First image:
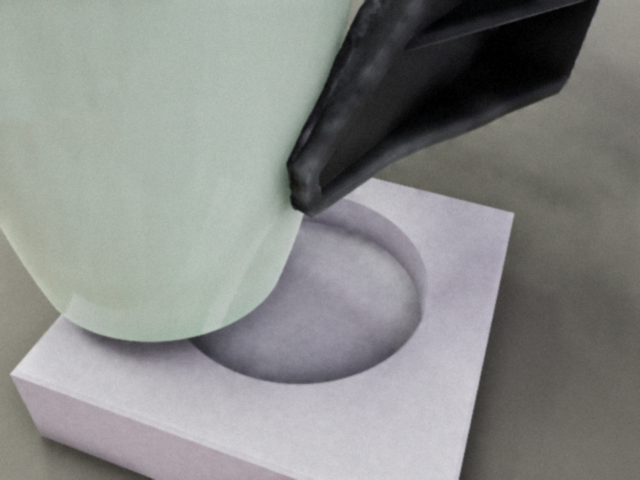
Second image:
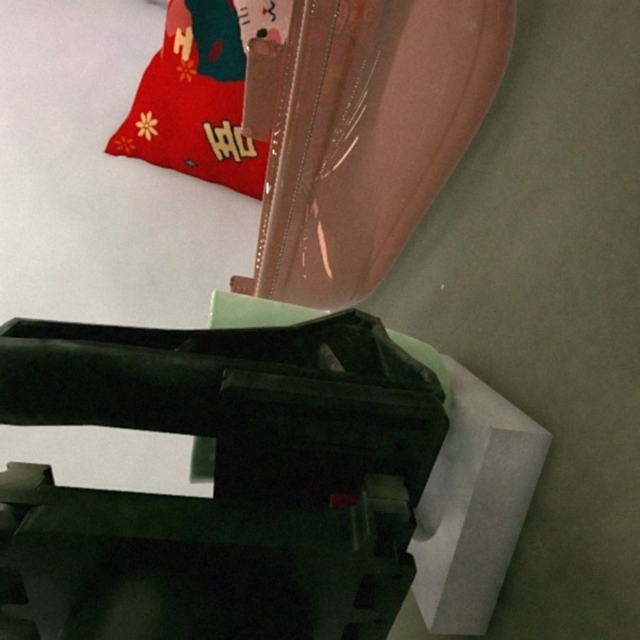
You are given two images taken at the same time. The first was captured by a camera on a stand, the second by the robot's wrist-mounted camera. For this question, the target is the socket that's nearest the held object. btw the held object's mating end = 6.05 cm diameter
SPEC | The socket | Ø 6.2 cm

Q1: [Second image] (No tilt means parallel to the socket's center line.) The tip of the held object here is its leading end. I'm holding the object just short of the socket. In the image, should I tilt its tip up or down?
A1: Down
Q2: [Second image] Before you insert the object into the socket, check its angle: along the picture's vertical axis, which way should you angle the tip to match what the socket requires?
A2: Down
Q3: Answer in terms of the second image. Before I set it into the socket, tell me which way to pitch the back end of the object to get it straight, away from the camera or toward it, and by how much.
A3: Away from the camera by 4.1°
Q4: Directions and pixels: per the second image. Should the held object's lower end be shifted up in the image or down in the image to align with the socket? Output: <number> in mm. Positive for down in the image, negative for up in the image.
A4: 31
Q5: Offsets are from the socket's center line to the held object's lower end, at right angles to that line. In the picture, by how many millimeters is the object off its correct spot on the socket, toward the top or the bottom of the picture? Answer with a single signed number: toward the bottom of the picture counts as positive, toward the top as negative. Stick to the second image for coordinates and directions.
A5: -31 mm
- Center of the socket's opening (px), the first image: (299, 273)
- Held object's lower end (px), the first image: (166, 256)
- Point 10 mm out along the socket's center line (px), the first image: (299, 243)
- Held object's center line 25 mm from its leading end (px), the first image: (157, 167)
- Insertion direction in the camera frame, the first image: [-0.04, 0.72, 0.69]
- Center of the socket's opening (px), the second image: (417, 468)
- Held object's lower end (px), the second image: (420, 401)
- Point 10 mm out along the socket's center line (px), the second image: (397, 466)
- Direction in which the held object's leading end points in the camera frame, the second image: [0.96, 0.13, 0.25]
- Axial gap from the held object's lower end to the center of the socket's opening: 3 mm
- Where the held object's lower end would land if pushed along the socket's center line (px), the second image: (426, 402)
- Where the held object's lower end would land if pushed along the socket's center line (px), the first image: (168, 265)
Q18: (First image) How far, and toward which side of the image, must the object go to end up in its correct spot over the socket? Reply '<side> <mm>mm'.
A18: right 31mm
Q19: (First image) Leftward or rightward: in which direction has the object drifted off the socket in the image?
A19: Leftward
